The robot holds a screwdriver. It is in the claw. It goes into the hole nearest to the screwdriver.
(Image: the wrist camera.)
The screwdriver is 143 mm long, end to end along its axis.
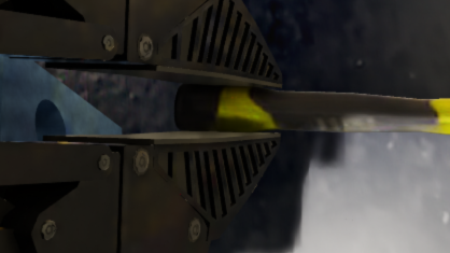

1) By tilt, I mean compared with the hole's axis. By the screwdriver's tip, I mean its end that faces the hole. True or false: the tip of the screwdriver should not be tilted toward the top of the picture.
True
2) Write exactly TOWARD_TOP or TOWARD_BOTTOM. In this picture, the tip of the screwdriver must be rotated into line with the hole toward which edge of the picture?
TOWARD_BOTTOM
